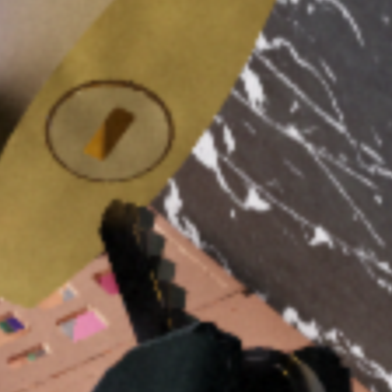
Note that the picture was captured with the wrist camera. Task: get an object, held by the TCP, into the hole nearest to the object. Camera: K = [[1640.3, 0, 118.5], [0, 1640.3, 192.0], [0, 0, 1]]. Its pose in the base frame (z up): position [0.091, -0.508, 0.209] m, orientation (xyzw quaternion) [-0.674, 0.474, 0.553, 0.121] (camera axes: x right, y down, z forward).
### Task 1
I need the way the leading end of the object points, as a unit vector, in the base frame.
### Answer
[-0.06, 0.95, -0.30]
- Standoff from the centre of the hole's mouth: 11 mm

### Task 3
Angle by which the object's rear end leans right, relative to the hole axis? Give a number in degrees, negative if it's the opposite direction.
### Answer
12

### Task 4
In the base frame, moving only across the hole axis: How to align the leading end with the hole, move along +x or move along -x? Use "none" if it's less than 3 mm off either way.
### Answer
none

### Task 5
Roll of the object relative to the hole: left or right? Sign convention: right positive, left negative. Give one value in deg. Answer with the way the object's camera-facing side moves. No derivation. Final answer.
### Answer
10
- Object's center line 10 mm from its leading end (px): (141, 278)
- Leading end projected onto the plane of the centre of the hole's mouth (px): (112, 129)

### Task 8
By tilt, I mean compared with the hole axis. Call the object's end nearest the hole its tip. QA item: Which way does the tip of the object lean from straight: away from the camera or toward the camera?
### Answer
The tip leans 4° away from the camera.

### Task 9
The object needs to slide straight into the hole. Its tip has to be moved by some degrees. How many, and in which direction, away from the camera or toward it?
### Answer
4 degrees, toward the camera.

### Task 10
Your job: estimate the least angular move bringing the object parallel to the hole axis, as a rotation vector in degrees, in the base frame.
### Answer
[-12, -2, -3]
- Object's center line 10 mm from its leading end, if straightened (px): (117, 287)
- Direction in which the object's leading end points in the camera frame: [-0.22, -0.56, 0.80]
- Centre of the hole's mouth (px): (109, 133)
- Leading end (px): (115, 208)

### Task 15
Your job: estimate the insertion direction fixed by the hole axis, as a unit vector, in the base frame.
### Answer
[0.00, 0.87, -0.49]
